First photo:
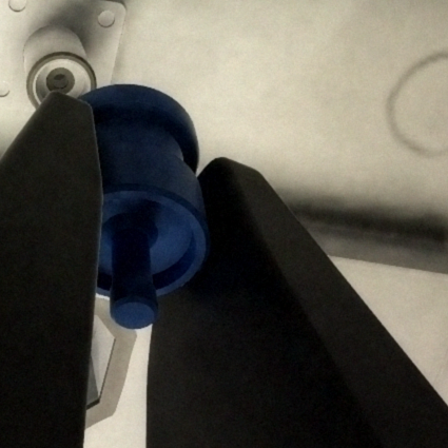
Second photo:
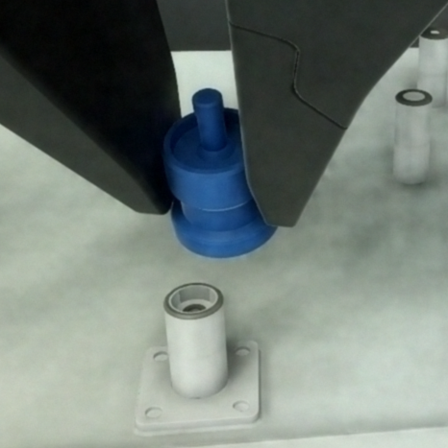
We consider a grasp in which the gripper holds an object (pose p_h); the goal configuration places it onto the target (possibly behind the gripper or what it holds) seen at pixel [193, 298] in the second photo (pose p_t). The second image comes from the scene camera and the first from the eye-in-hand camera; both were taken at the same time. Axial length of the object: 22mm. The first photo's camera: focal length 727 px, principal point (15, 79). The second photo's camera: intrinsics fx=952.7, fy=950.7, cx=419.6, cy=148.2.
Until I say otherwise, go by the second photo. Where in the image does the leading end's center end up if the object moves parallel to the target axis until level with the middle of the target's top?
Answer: (232, 299)
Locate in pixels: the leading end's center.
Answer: (227, 220)
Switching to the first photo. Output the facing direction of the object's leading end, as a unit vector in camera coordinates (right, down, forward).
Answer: [0.09, -0.52, 0.85]
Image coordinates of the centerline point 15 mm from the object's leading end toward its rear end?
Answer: (130, 247)
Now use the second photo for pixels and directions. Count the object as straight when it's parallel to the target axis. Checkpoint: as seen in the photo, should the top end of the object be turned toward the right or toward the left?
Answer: right
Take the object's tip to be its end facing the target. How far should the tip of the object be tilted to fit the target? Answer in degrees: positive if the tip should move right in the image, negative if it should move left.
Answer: -5°
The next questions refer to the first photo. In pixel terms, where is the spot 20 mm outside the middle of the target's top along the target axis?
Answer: (78, 151)
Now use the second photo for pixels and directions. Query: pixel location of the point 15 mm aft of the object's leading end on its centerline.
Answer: (214, 140)
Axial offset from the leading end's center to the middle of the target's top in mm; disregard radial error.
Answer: 13.3 mm
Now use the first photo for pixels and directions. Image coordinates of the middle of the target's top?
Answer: (61, 86)
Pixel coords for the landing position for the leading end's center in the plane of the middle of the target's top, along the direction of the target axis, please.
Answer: (105, 100)
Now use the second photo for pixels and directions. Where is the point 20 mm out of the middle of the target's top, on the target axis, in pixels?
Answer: (183, 176)
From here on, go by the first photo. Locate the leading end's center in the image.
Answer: (123, 141)
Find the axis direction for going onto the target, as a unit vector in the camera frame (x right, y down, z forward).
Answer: [-0.02, -0.29, 0.96]
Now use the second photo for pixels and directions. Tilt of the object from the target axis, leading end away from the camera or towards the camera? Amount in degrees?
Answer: 15° away
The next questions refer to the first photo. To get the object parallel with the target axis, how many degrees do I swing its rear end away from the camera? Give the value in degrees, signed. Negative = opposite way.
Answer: -12
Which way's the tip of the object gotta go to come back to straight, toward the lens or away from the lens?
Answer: Away
